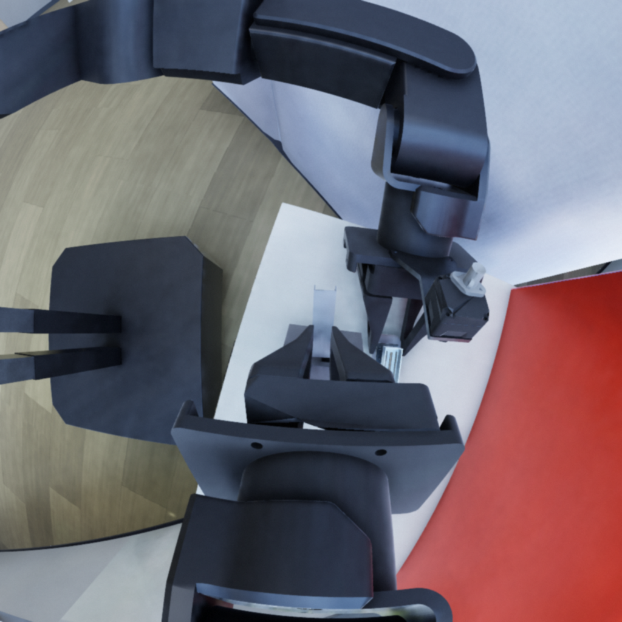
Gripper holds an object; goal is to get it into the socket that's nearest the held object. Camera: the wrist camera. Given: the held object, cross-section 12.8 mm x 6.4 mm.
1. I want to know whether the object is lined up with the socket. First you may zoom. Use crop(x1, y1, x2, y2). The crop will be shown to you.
crop(270, 290, 370, 390)
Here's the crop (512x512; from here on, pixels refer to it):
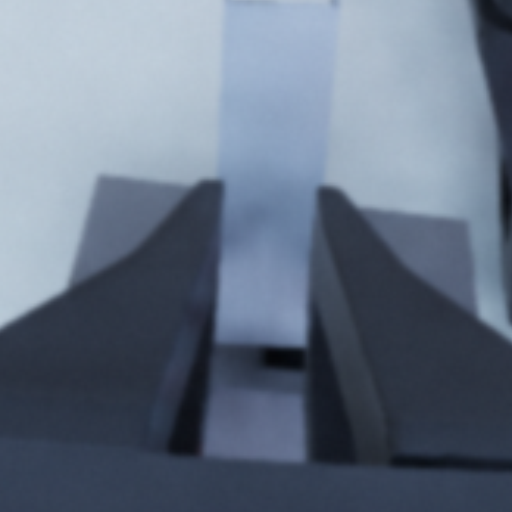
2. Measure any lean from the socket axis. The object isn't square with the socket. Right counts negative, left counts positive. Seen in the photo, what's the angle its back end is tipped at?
3°
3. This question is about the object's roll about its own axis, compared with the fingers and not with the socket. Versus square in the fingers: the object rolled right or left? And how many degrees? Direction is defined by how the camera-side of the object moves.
0 degrees
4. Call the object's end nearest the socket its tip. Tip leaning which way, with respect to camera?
Away from the camera.
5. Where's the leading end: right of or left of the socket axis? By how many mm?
Left, 8 mm
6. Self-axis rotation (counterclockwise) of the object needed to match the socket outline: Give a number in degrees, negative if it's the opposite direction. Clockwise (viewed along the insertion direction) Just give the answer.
-2
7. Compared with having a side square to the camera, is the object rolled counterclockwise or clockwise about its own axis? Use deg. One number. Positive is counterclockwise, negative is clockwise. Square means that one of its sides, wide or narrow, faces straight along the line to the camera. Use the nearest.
1
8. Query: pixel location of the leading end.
(259, 328)
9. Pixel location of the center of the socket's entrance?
(319, 354)
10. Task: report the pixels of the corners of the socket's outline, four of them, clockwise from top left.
(267, 329), (373, 342), (373, 379), (264, 365)
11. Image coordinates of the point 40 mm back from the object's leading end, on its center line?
(277, 72)
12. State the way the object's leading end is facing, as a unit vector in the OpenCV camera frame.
[-0.03, 0.83, 0.56]
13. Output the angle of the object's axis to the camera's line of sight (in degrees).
48 degrees
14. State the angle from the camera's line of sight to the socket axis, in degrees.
52 degrees
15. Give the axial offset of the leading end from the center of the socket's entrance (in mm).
3 mm
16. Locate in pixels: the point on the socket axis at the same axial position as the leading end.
(322, 336)
